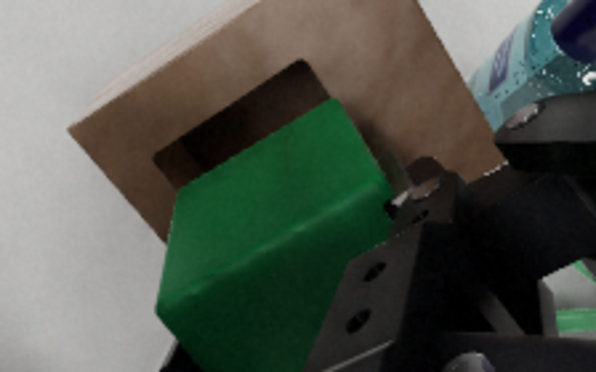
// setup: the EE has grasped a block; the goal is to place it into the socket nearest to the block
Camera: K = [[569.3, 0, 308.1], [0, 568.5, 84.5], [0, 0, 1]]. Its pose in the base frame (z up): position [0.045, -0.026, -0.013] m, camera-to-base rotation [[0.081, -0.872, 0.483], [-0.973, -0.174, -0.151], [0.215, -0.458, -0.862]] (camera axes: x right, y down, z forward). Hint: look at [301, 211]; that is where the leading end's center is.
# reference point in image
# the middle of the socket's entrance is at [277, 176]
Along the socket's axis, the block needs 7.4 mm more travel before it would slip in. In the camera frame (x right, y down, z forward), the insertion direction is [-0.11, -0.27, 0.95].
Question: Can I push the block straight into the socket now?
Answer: Not yet. Roll the block 2.6 degrees counterclockwise, as seen from its rear end. Move the block 5.1 mm left and 8.3 mm closer to the camera. Then push it straight in.
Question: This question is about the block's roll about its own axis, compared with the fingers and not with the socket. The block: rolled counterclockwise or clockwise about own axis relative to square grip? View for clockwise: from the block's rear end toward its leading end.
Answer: Clockwise
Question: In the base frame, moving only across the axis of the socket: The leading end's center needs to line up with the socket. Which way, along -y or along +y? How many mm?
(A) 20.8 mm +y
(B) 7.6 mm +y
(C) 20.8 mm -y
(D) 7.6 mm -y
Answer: B
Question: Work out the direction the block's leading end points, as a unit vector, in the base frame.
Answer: [0.69, 0.03, -0.72]
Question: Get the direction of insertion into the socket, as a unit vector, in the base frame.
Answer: [0.69, 0.01, -0.72]
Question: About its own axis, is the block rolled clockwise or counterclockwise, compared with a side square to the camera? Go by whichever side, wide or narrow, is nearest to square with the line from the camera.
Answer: Counterclockwise
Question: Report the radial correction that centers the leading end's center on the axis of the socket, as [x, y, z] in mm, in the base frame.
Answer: [4.3, 7.6, 4.2]
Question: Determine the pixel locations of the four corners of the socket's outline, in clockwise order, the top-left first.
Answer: [149, 157], [303, 56], [396, 194], [253, 284]
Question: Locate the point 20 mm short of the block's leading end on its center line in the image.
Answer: [311, 251]
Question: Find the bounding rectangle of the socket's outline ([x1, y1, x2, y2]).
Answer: [149, 56, 396, 284]
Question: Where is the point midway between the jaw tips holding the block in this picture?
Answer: [315, 249]
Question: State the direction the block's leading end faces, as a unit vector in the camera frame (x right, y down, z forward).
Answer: [-0.13, -0.28, 0.95]
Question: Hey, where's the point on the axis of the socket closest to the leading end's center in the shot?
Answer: [278, 188]
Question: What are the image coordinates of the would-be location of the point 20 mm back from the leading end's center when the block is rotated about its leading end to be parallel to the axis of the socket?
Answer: [309, 251]
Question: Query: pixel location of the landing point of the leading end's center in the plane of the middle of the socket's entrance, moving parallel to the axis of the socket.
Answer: [299, 199]
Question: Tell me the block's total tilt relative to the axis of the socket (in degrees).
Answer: 1.2
